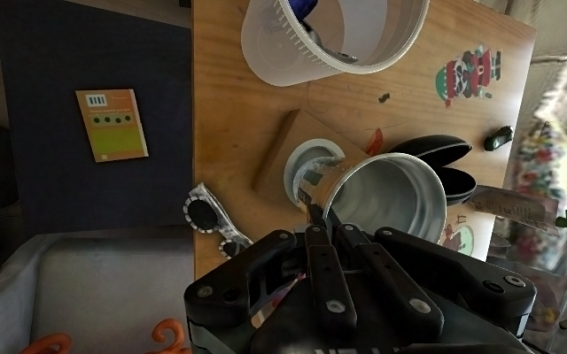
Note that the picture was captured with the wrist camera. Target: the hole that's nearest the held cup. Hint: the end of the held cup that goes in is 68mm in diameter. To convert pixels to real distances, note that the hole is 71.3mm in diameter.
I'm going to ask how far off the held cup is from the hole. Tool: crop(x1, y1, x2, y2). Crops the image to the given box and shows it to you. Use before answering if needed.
crop(260, 80, 460, 280)
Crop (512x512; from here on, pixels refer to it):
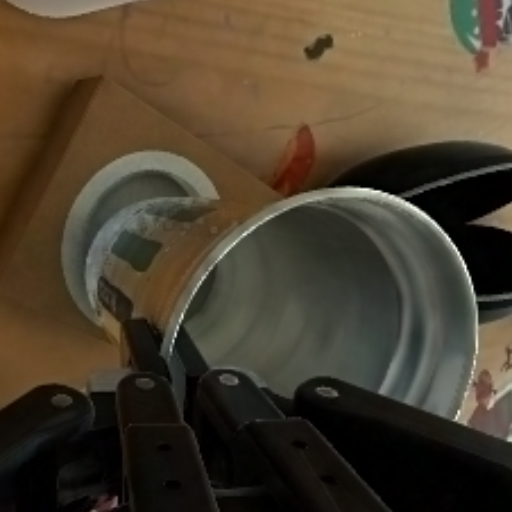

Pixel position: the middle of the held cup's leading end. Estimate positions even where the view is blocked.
(152, 269)

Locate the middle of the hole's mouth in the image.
(148, 245)

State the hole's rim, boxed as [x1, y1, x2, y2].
[79, 169, 212, 318]

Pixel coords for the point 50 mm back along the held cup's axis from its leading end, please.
(201, 298)

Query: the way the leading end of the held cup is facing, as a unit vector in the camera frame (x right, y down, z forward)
[-0.23, -0.19, 0.96]

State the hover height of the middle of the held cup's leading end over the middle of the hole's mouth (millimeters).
7 mm

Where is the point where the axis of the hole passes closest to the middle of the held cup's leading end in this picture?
(156, 248)

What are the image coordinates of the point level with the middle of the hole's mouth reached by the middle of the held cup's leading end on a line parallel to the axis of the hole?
(145, 266)

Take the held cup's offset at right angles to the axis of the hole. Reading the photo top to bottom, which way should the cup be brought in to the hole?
Toward the top

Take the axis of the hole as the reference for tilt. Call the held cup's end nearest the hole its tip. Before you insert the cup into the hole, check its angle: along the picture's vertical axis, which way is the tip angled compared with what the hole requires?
Up

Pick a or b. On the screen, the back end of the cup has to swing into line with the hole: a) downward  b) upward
b

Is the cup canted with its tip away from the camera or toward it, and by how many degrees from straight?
Tip away from the camera, 8°

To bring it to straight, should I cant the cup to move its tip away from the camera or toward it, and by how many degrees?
Tip toward the camera, 8°
